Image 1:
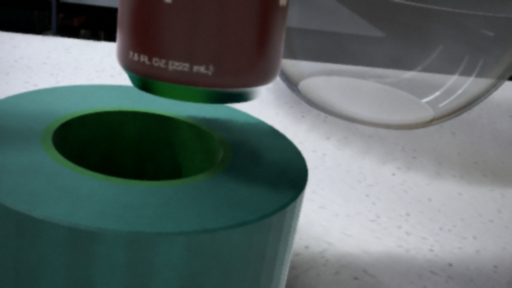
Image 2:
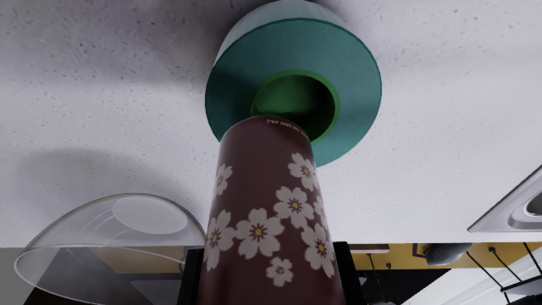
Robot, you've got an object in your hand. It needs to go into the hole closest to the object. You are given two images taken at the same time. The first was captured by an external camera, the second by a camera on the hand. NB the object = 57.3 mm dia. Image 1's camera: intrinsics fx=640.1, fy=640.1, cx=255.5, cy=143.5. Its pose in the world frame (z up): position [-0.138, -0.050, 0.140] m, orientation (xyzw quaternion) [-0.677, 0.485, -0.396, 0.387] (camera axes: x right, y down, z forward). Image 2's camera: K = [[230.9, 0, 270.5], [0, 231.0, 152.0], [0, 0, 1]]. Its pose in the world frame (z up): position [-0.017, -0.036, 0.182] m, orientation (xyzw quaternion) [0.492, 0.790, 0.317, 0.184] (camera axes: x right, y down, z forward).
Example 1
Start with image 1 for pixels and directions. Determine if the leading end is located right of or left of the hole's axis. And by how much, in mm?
Right, 18 mm
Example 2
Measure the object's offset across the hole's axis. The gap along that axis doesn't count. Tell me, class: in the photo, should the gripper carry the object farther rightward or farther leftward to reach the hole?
It should carry it farther leftward.
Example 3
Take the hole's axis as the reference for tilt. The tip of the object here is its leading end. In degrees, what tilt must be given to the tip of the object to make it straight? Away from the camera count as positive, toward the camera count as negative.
+5°
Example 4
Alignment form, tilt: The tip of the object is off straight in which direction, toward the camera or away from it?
The tip is off straight by 5° toward the camera.
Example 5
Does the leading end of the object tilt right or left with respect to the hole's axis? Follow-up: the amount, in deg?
Right, 2°
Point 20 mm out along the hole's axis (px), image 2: (295, 133)
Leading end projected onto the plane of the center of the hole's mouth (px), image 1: (190, 135)
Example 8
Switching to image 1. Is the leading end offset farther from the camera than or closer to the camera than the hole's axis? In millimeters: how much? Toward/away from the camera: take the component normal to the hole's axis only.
Farther, 11 mm
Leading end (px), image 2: (265, 142)
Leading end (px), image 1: (196, 87)
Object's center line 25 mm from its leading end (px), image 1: (203, 16)
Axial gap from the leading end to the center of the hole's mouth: 19 mm
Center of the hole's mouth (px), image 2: (292, 115)
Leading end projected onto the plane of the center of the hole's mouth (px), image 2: (265, 125)
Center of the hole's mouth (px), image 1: (139, 141)
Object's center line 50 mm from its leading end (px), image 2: (267, 212)
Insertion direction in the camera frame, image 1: [-0.16, 0.91, 0.39]
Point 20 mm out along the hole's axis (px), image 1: (145, 87)
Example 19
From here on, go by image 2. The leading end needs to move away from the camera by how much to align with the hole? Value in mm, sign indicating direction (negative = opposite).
-7
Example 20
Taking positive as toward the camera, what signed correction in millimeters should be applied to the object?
+7 mm
